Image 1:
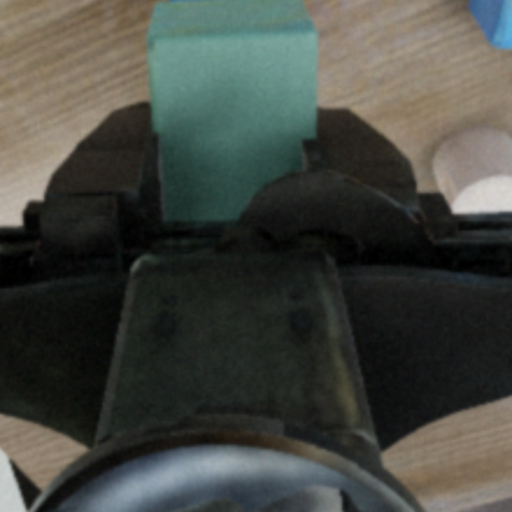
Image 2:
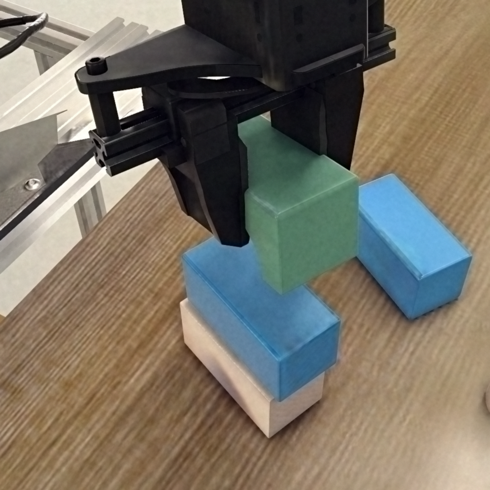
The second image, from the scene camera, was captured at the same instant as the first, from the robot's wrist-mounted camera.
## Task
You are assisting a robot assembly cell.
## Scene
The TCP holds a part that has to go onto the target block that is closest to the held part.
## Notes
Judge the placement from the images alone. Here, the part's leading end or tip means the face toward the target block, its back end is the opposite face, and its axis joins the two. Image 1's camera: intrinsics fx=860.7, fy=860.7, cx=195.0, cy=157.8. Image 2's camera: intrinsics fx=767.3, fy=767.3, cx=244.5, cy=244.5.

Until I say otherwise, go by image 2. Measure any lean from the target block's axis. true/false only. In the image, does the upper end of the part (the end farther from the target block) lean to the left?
true
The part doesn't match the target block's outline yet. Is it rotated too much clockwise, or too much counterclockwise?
It's rotated too much clockwise.
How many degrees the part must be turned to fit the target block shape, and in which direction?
3° counterclockwise
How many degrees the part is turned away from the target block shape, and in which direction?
3° clockwise
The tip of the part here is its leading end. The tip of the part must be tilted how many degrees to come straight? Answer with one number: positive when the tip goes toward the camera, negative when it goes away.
-10°
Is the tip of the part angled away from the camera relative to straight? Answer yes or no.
no
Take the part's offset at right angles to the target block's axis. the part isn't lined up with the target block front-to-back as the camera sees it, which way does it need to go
back, away from the camera
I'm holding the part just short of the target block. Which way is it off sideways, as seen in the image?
Right.
